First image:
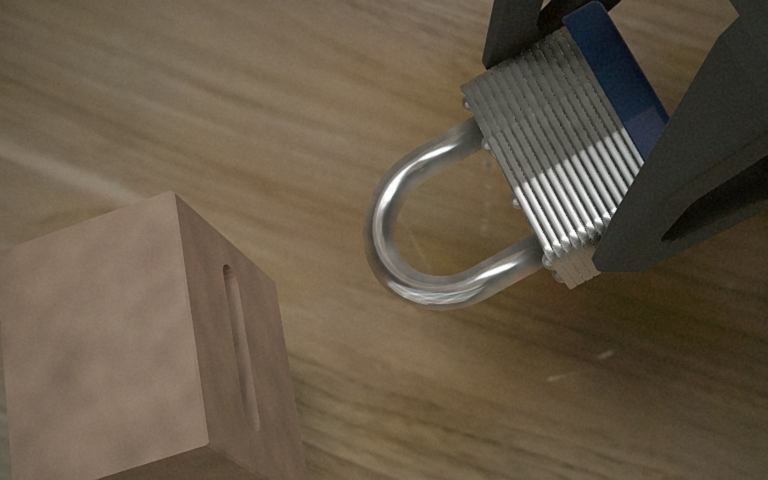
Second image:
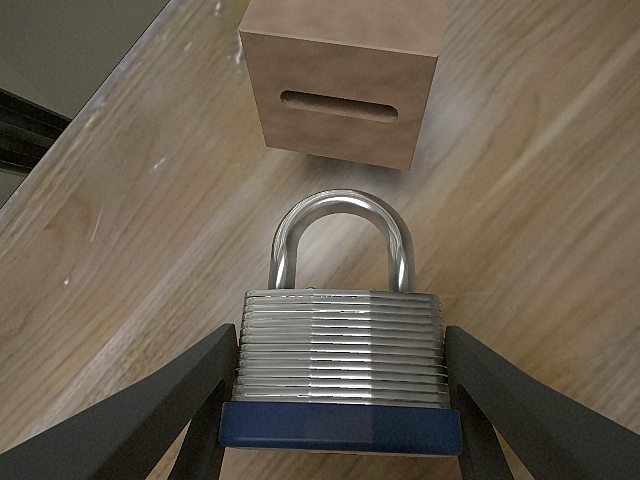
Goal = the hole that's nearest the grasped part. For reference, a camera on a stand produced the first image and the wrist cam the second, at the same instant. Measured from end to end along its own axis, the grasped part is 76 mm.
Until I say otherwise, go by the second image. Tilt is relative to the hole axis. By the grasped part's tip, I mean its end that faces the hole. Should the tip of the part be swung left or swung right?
It should be swung right.
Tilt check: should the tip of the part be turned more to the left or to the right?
right
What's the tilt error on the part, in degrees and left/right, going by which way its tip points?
10.8° left
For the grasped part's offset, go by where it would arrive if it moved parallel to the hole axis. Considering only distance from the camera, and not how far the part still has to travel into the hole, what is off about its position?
It is too close to the camera
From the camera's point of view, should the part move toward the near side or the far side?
Toward the far side.
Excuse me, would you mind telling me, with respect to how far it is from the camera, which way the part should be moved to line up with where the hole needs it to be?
Farther from the camera
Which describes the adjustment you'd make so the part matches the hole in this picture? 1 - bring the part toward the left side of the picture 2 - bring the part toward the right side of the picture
1
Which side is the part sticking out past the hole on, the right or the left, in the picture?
right
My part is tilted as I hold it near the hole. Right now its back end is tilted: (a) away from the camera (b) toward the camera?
b
